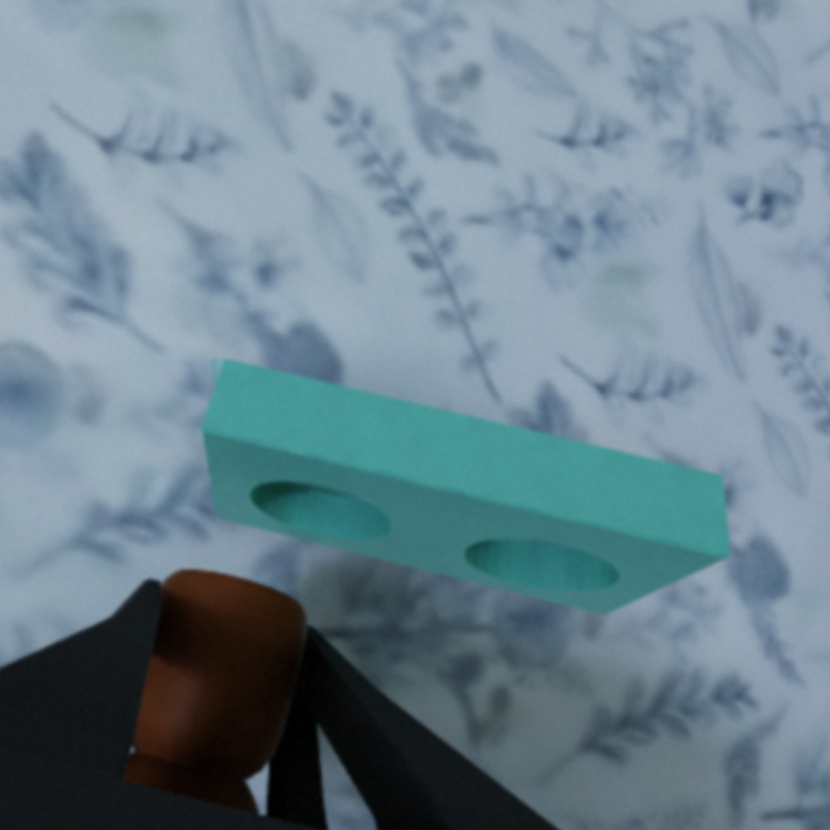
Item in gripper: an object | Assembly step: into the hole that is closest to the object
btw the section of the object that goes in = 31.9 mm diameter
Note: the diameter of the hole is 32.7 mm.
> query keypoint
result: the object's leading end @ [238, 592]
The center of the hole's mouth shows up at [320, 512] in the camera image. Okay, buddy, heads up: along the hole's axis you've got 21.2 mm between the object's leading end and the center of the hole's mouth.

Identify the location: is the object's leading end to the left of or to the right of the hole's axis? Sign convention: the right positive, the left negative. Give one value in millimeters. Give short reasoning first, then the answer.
Leading end at [238, 592], hole at [320, 512]
Gap along the axis ≈ 21.2 mm
Pushed straight in, it lands at [264, 497]
Its miss has a component of 57.8 px to the left
Scale that way ≈ 4.43 px/mm
Offset = 57.8 / 4.43 = 13.0 mm
=> -13.0
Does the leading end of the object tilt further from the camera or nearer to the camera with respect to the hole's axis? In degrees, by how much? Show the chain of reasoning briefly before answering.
If it were straight, the object would be seen about 79° from end-on
It's seen about 79° from end-on
Its tail end leans 79 - 79 = 0°
=> 0 degrees
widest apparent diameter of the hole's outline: 146 px
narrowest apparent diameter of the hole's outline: 47 px
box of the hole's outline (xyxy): [250, 481, 391, 539]
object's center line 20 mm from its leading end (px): [209, 696]
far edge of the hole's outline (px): [312, 532]
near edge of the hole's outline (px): [329, 488]
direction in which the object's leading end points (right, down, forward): [0.22, -0.82, 0.53]
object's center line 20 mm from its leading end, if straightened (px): [209, 696]
